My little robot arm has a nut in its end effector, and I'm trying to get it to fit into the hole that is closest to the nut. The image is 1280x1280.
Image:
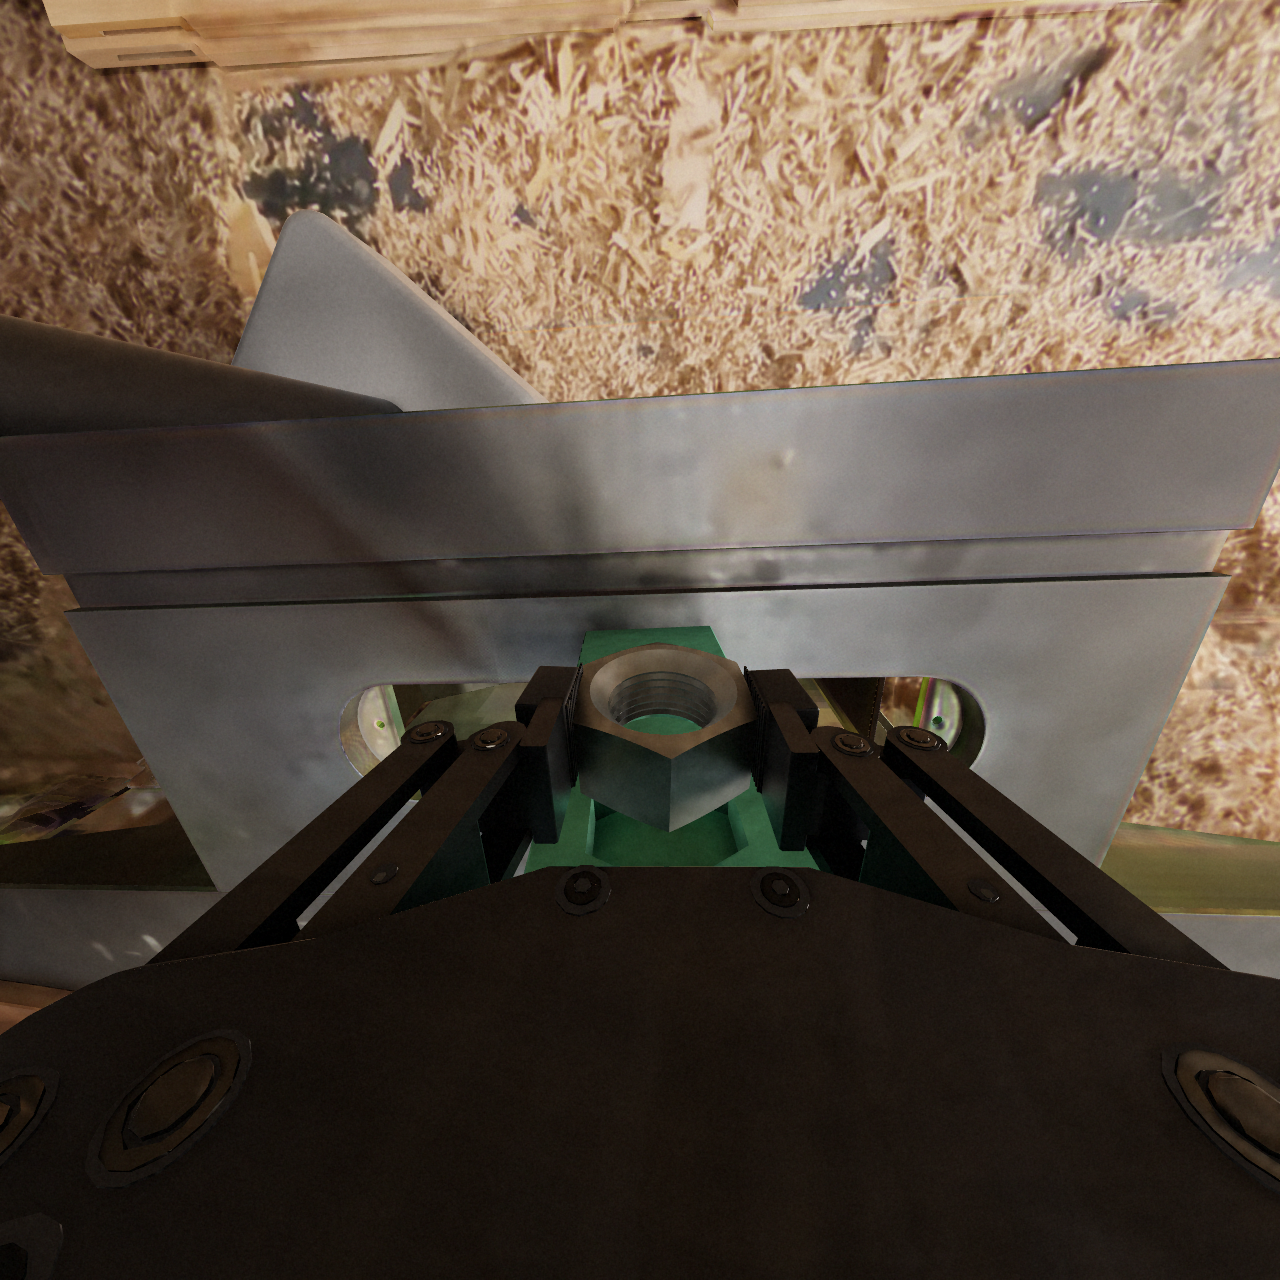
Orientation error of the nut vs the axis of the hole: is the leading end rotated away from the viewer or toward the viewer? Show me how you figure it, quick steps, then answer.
Leading end at [661, 758]
10 mm back along its center line: [662, 722]
If it were straight, that would be at [660, 718]
The difference has a component of 3.2 px toward the viewer
At about 2.63 px/mm, that's 3.2 / 2.63 = 1.2 mm
Its back end leans asin(1.2 / 10) = 7° that way, so its leading end points away from the viewer
So: Away
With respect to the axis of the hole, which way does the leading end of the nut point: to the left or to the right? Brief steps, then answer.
Leading end at [661, 758]
10 mm back along its center line: [662, 722]
If it were straight, that would be at [660, 718]
The difference has a component of 1.5 px to the right
At about 4.87 px/mm, that's 1.5 / 4.87 = 0.3 mm
Its back end leans asin(0.3 / 10) = 2° that way, so its leading end points to the left
So: Left
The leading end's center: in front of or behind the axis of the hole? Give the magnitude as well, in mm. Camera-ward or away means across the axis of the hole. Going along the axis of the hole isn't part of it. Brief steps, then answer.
Leading end at [661, 758], hole at [663, 814]
Gap along the axis ≈ 23.8 mm
Pushed straight in, it lands at [663, 842]
Its miss has a component of 27.5 px toward the viewer
Scale that way ≈ 3.14 px/mm
Offset = 27.5 / 3.14 = 8.8 mm
So: In front, 8.8 mm
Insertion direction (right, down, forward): [0.04, 0.93, 0.37]
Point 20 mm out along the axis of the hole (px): [662, 749]
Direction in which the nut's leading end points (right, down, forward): [0.01, 0.88, 0.48]
